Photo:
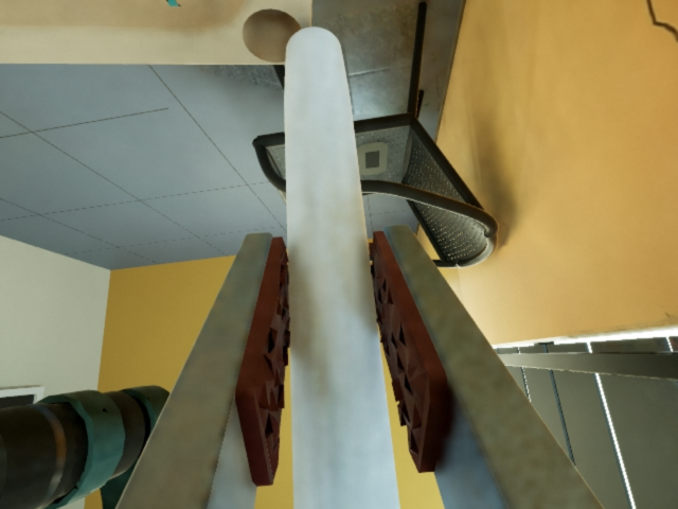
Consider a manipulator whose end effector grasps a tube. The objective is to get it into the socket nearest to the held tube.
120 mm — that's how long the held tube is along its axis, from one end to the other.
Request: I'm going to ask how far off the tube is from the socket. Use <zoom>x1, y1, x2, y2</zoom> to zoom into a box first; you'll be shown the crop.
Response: <zoom>150, 0, 500, 350</zoom>
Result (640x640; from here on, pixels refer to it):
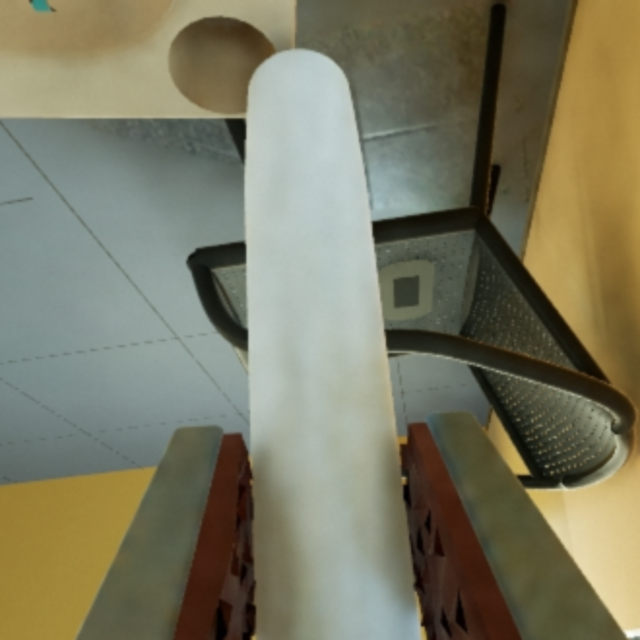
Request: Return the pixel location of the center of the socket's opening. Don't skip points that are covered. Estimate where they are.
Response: [224, 68]
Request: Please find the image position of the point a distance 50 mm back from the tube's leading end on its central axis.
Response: [320, 394]
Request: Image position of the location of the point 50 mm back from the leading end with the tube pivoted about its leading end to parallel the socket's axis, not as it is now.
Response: [322, 404]
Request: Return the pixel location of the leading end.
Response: [299, 95]
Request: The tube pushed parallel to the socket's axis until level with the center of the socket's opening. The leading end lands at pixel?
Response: [297, 76]
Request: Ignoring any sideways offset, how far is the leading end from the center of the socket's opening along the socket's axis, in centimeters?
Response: 0.37 cm
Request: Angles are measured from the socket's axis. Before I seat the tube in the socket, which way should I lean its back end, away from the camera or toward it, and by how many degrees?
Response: Away from the camera, by 4 degrees.
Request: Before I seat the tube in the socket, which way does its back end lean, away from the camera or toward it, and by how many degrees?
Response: Toward the camera, by 4 degrees.
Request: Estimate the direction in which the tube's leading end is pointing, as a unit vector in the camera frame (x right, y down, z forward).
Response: [-0.08, -0.93, 0.35]
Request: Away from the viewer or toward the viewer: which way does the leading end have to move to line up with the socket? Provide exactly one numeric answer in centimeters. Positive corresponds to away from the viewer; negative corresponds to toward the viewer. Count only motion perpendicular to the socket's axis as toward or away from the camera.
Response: -0.13
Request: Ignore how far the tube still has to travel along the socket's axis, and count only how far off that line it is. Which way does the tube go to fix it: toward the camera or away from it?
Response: Toward the camera, 1.3 mm.
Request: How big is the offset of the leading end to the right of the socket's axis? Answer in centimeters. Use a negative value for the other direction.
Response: 1.07
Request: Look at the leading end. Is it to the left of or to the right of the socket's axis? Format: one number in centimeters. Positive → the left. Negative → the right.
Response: -1.07
